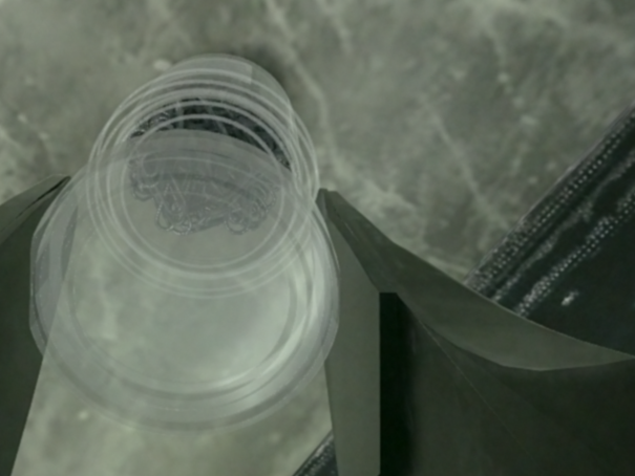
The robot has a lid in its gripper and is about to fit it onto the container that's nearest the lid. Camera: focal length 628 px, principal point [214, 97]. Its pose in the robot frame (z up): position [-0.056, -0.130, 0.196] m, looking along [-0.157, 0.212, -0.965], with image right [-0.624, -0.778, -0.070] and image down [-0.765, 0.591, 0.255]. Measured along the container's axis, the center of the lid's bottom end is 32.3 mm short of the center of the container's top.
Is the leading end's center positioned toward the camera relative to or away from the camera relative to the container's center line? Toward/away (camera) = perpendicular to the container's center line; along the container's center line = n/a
Away

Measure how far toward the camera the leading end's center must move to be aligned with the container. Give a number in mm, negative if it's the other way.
2.1

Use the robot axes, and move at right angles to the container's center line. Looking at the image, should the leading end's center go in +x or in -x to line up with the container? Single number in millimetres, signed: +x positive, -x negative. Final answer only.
1.5

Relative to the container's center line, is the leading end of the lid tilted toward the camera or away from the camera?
Away

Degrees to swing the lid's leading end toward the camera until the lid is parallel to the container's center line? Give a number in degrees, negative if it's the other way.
3.2

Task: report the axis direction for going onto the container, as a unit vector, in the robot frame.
[0.00, 0.00, -1.00]

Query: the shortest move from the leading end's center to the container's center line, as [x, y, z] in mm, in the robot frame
[1.5, -1.5, 0.0]

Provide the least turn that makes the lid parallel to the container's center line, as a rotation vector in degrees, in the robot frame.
[-3, -1, 0]

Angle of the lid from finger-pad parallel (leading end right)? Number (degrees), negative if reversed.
0.2
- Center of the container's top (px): [201, 195]
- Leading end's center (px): [186, 269]
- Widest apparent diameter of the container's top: 195 px
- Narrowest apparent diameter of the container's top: 178 px
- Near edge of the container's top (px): [221, 103]
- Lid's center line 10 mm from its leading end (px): [181, 294]
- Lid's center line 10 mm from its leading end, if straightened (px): [180, 297]
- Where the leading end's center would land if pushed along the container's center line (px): [200, 202]
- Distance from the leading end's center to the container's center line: 2.1 mm
